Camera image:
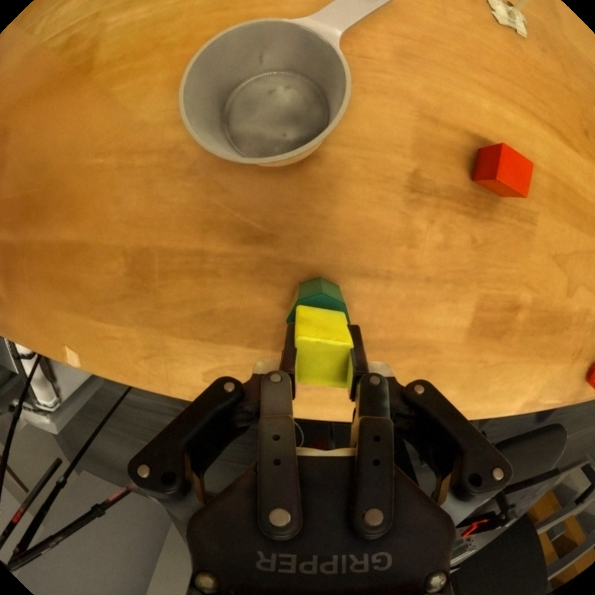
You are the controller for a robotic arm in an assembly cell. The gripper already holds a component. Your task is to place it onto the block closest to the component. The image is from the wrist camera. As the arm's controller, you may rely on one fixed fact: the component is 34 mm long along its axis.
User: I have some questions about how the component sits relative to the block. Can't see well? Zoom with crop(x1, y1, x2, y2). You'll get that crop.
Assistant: crop(240, 250, 380, 390)
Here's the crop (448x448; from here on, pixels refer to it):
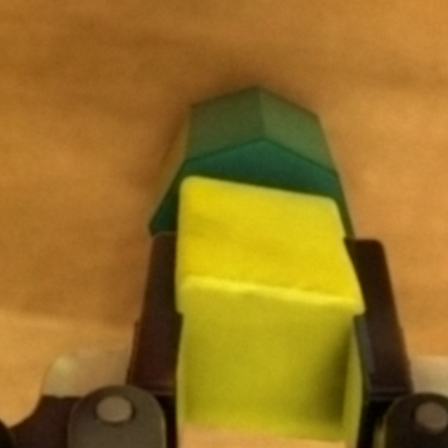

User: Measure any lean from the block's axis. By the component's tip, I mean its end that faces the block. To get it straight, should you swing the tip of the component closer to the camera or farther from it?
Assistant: farther

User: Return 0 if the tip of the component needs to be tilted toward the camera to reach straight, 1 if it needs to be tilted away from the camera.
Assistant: 1

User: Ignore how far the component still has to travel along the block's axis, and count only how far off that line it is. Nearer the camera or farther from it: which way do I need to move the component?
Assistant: Nearer the camera.

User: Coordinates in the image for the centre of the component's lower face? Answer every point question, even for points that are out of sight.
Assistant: (257, 254)

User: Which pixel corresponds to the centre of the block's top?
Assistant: (253, 238)

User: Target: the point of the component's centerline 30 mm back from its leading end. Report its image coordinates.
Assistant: (266, 353)

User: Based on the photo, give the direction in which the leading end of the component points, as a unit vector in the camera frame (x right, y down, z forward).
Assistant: [0.03, -0.41, 0.91]

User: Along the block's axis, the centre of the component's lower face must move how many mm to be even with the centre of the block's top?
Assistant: 3 mm

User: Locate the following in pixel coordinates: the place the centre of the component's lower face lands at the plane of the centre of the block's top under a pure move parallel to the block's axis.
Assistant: (257, 247)

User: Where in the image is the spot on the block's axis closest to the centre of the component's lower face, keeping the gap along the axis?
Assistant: (254, 245)

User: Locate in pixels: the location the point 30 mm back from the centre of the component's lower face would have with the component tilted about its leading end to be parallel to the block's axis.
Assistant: (263, 339)
